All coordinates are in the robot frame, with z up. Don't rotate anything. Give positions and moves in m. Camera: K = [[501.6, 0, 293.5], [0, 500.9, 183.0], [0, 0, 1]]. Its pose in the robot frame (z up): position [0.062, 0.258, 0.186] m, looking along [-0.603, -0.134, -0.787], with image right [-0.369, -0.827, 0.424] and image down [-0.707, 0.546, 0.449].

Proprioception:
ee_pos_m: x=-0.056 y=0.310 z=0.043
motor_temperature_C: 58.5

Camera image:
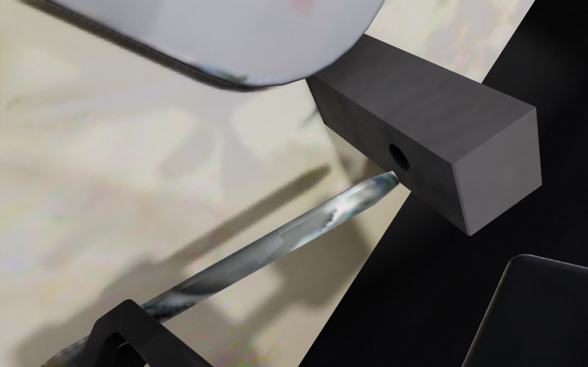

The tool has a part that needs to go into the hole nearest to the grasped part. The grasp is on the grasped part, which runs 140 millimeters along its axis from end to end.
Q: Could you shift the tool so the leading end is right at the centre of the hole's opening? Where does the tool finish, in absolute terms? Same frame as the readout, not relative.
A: x=-0.053 y=0.305 z=0.040
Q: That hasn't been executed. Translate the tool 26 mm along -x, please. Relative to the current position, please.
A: x=-0.026 y=0.000 z=0.000
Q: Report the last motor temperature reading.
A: 58.5 C
